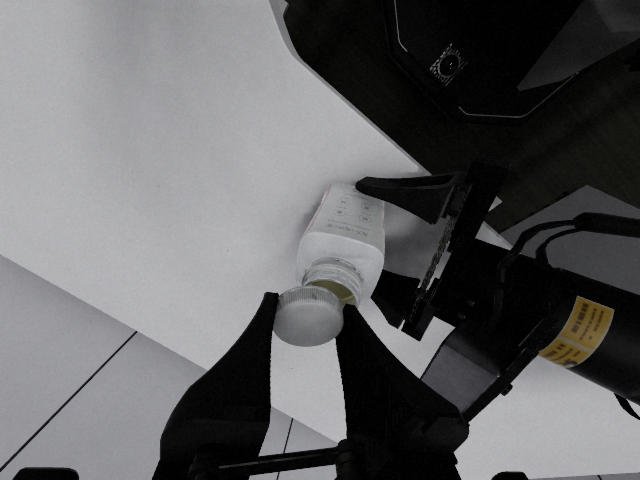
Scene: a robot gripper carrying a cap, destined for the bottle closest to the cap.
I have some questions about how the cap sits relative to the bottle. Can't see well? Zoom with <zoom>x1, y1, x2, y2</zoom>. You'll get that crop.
<zoom>210, 230, 380, 400</zoom>
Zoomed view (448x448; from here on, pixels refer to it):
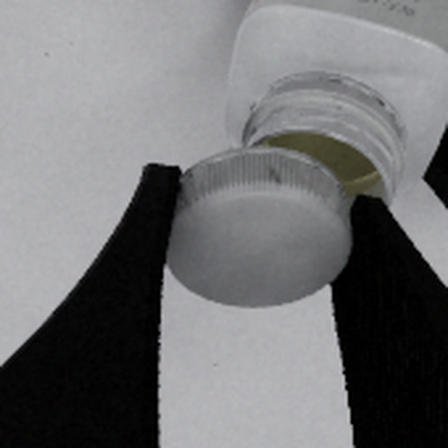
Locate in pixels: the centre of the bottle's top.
(313, 187)
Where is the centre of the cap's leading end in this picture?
(257, 211)
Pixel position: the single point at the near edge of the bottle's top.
(331, 132)
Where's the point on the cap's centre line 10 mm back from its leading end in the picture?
(258, 249)
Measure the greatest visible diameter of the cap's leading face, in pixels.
181 px
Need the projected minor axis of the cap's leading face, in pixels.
122 px
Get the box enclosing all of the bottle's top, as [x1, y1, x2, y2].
[238, 129, 391, 240]
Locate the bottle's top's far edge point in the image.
(298, 235)
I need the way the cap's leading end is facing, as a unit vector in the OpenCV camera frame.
[-0.06, -0.55, 0.83]
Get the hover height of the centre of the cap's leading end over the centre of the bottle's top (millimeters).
9 mm
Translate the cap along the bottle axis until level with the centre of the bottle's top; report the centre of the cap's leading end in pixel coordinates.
(267, 182)
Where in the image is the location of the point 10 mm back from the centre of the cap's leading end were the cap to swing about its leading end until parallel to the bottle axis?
(245, 248)
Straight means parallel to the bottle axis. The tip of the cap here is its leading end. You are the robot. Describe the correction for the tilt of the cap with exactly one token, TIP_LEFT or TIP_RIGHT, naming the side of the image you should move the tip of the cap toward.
TIP_RIGHT
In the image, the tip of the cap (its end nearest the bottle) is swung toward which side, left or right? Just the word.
left
